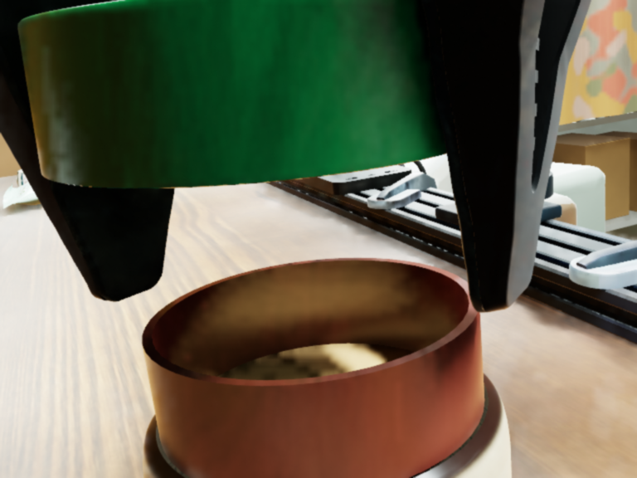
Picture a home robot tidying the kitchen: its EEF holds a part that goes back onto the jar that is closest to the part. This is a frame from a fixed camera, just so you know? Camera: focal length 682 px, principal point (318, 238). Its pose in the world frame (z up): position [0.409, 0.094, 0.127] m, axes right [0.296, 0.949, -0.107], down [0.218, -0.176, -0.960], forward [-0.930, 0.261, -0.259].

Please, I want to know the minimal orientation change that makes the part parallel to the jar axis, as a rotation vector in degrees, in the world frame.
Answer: [2, -1, 0]
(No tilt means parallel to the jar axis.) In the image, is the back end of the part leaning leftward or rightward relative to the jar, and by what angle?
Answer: Rightward, 1.6°
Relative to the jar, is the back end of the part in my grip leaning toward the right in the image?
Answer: Yes
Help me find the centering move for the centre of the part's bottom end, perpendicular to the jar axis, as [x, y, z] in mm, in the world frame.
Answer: [-5.4, 5.1, 0.0]
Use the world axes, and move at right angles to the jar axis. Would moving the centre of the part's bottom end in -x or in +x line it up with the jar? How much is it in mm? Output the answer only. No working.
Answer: -x, 5 mm
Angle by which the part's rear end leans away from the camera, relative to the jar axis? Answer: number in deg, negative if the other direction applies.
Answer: -0.2
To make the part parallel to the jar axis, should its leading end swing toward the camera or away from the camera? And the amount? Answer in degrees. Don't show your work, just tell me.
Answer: toward, 0.2°
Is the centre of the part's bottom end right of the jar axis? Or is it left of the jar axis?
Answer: left
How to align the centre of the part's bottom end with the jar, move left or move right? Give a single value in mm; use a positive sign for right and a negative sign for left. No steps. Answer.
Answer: 4
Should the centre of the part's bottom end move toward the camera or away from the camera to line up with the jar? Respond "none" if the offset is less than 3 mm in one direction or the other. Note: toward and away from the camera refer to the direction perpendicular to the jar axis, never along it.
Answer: away
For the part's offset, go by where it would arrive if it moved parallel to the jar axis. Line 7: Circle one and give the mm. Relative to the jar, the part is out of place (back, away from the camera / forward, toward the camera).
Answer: Forward, toward the camera, 6 mm
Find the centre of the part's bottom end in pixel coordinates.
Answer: (267, 145)
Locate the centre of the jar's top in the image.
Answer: (309, 306)
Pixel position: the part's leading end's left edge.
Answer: (52, 164)
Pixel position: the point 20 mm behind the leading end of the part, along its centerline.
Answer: (254, 12)
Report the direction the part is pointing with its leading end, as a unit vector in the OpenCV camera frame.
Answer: [0.08, 0.96, 0.26]
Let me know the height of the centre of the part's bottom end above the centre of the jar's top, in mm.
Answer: 30 mm
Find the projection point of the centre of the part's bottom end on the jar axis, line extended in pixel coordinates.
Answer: (290, 138)
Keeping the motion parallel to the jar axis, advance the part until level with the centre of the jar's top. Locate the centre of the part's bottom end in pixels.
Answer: (290, 322)
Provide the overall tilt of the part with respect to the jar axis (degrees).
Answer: 1.6°
